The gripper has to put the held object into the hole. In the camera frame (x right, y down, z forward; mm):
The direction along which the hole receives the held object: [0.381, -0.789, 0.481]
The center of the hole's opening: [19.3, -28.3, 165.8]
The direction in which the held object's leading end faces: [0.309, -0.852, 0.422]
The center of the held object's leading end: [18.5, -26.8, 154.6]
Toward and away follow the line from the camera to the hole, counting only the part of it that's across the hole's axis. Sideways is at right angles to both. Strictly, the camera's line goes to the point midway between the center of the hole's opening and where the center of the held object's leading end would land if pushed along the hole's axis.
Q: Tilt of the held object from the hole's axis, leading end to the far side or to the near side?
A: near side
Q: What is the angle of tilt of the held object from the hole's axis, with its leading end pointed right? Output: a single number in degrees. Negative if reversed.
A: -5
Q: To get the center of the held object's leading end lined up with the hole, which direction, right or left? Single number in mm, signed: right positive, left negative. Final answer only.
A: -0.3
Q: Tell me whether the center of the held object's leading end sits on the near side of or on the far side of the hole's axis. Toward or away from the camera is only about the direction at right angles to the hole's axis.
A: near side
